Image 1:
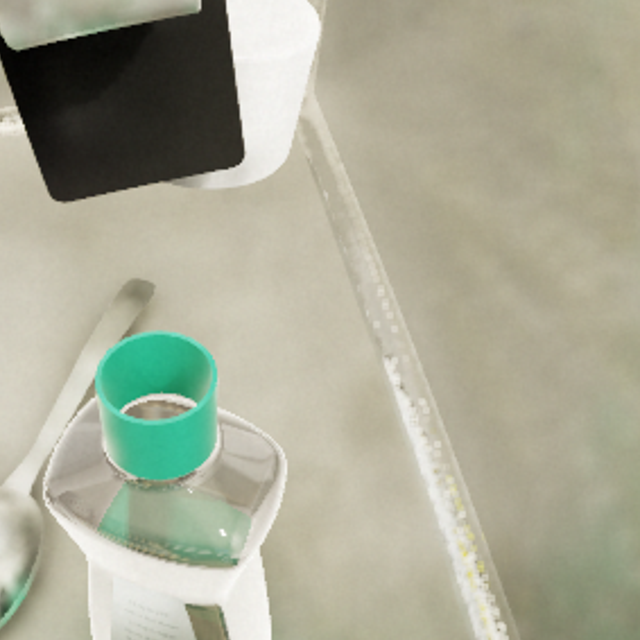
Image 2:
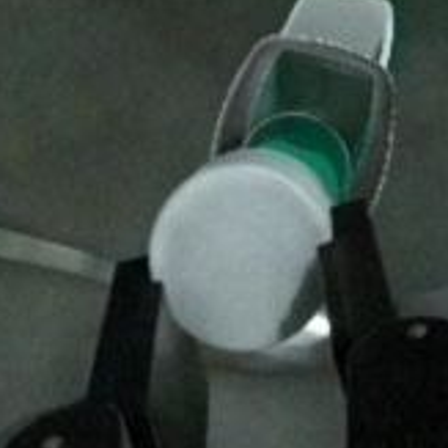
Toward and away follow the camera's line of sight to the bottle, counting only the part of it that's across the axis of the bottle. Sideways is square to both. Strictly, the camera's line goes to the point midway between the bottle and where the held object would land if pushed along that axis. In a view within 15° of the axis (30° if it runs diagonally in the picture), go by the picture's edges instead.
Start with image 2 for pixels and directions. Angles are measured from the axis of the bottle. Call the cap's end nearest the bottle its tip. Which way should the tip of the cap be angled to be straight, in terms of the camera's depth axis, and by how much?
Toward the camera, 7°
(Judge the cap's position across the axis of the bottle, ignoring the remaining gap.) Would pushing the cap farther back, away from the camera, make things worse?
No
